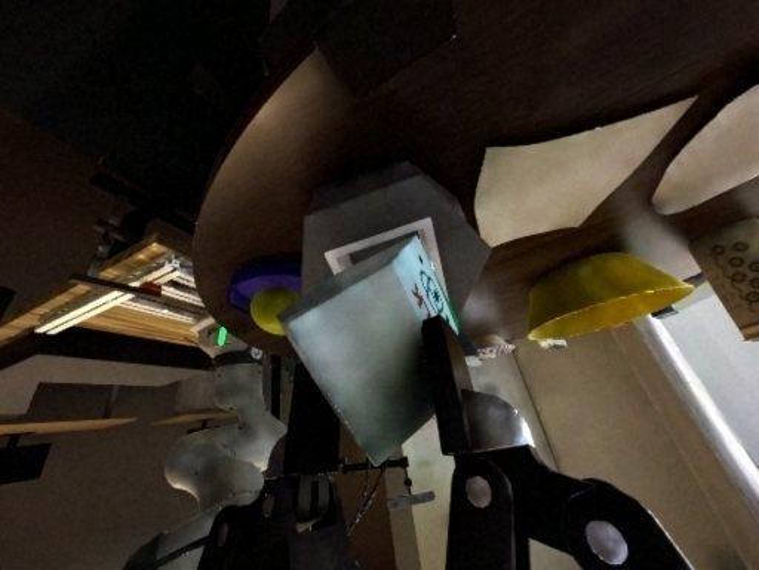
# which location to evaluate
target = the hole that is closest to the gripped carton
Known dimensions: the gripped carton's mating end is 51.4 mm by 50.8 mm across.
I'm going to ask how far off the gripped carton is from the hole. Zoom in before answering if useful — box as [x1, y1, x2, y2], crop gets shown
[240, 150, 600, 510]
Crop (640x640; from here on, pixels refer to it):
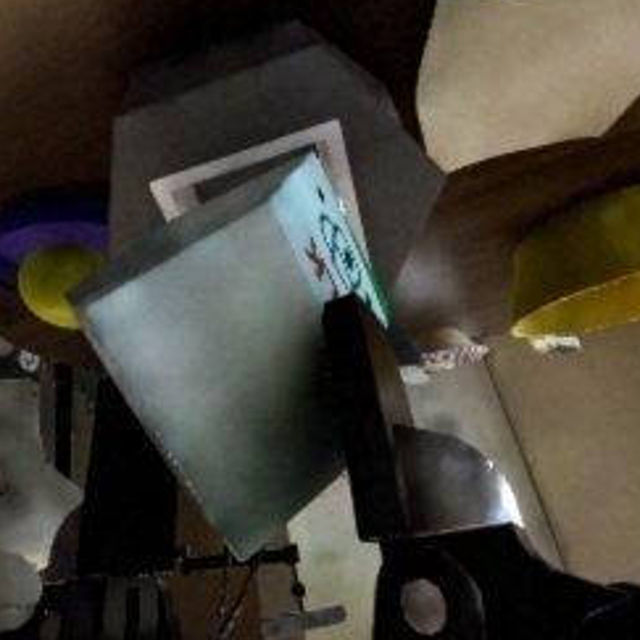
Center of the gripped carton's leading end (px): (276, 260)
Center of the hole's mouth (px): (269, 232)
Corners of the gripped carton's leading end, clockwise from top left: (171, 218), (314, 148), (389, 306), (245, 351)
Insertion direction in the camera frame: [-0.08, -0.56, 0.83]
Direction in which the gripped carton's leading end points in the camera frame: [0.28, -0.34, 0.90]
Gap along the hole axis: 17 mm
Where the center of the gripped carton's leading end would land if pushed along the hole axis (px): (269, 230)
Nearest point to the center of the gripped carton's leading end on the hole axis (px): (275, 263)

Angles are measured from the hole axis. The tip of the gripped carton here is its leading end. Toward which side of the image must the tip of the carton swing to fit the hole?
Left

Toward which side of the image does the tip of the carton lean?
Right

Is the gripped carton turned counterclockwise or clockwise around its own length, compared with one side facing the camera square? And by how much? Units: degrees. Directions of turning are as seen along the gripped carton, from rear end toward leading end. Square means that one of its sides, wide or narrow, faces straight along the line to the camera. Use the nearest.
35° clockwise

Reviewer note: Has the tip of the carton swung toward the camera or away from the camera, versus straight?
The tip has swung 17° away from the camera.

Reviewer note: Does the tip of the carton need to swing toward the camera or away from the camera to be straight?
The tip needs to swing 17° toward the camera.

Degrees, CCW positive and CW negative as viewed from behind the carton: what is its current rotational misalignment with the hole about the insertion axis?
12°

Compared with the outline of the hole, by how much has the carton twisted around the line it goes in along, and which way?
Anticlockwise, 12°.

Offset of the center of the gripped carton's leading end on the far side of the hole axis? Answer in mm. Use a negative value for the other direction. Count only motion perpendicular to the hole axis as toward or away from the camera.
-1
